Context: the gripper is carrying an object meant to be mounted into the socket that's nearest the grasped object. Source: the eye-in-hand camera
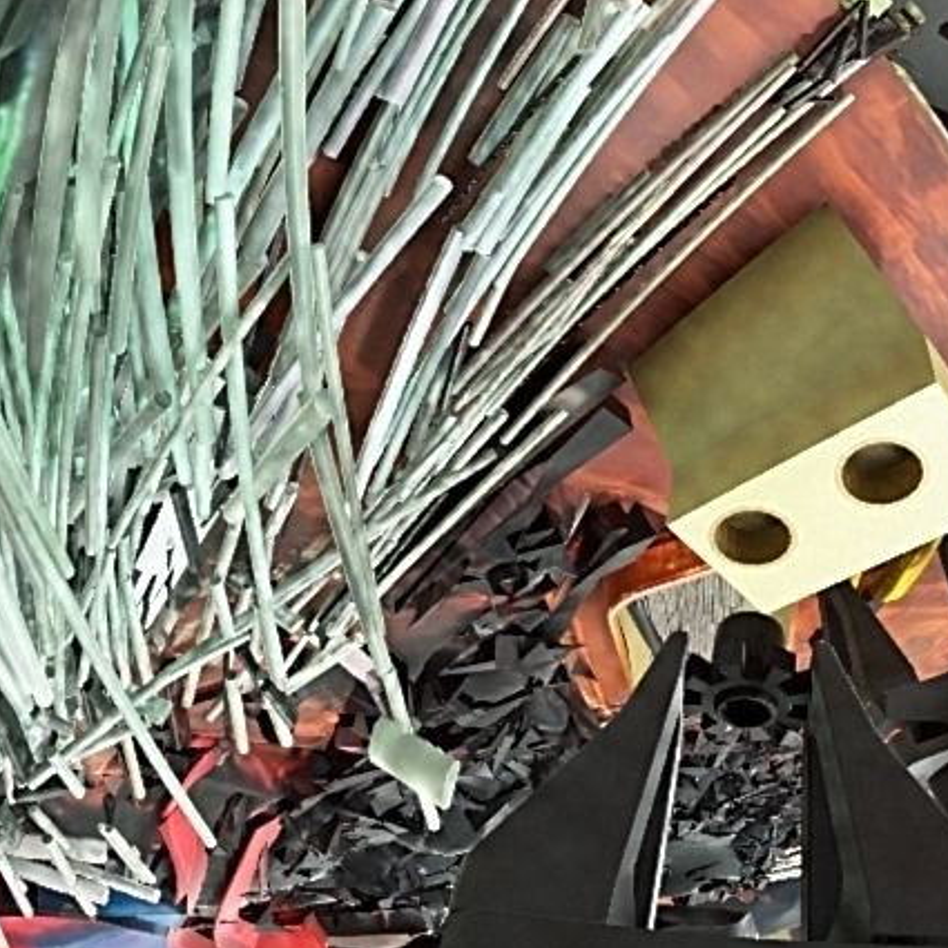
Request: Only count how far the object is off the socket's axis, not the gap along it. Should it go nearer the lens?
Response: No
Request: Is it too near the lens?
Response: Yes
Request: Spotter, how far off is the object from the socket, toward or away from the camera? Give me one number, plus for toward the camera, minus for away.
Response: +9 mm
